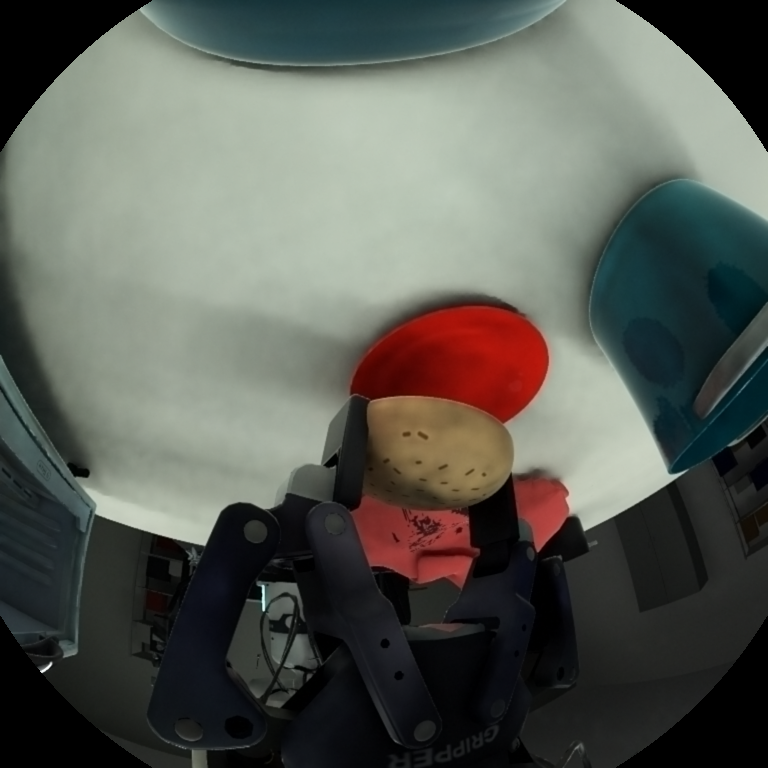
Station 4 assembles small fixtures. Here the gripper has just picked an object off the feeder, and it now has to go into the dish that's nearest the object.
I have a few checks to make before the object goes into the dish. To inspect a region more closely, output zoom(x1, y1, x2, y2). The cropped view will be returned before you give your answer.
zoom(270, 170, 710, 610)
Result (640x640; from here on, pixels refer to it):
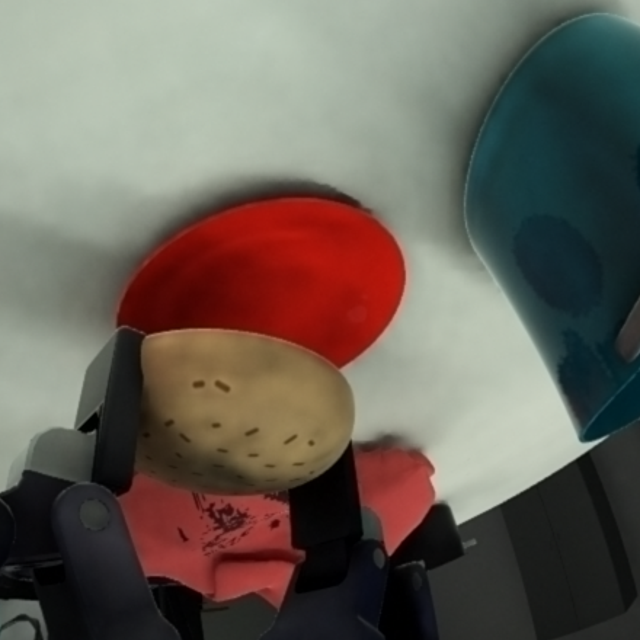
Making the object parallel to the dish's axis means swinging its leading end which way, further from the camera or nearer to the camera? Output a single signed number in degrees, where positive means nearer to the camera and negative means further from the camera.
-2
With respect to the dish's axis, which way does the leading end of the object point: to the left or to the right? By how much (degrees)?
14° right
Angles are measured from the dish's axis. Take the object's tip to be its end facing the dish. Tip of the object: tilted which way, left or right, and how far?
14° to the right
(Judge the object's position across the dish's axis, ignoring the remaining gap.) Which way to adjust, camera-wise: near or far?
Far.
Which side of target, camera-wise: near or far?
Near.
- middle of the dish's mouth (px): [268, 327]
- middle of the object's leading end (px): [224, 395]
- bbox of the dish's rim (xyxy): [138, 225, 387, 394]
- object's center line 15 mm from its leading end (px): [219, 448]
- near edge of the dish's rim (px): [250, 229]
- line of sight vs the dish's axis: 53°
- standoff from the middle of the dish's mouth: 3.06 cm
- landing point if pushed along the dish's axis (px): [208, 310]
